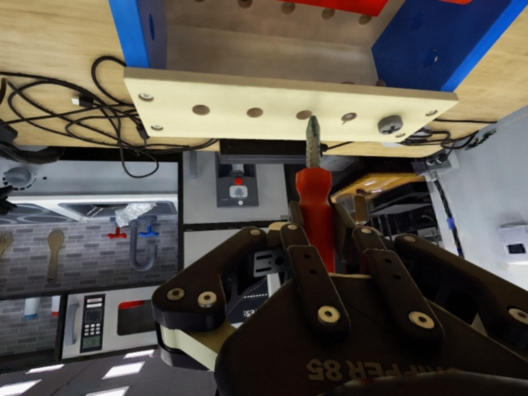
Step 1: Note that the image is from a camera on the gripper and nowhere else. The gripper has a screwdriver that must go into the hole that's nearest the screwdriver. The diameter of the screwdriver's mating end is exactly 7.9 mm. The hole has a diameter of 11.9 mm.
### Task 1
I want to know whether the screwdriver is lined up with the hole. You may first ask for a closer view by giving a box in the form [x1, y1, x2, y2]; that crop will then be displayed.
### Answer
[280, 70, 380, 170]
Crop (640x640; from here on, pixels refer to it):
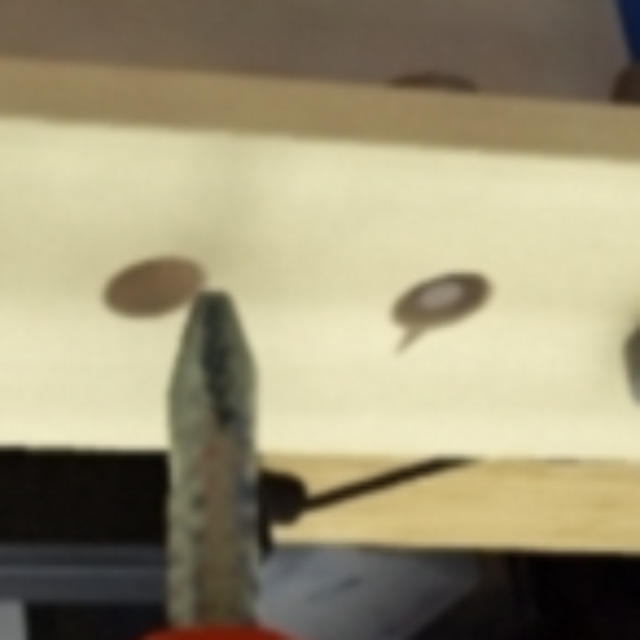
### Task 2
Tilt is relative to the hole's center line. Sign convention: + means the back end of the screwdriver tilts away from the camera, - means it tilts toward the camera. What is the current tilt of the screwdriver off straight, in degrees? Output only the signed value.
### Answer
-9
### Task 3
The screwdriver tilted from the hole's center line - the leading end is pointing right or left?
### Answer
right
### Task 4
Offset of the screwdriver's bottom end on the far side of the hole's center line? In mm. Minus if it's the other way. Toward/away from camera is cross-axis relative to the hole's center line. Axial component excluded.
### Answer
-2
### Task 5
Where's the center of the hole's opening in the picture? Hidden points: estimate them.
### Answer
[154, 289]
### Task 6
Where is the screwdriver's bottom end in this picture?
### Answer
[211, 299]
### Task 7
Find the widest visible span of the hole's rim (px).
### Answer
98
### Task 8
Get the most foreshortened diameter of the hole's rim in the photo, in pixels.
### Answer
53
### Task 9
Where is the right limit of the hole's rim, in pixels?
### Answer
[203, 278]
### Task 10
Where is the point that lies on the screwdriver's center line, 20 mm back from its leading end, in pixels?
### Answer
[213, 435]
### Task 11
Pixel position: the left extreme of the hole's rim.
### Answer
[106, 299]
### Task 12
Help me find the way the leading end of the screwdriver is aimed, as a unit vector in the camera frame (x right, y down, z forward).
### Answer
[0.07, -0.93, 0.37]
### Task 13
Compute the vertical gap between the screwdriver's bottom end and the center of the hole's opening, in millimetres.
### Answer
4
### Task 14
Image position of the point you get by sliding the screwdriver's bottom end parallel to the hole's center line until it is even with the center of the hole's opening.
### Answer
[207, 270]
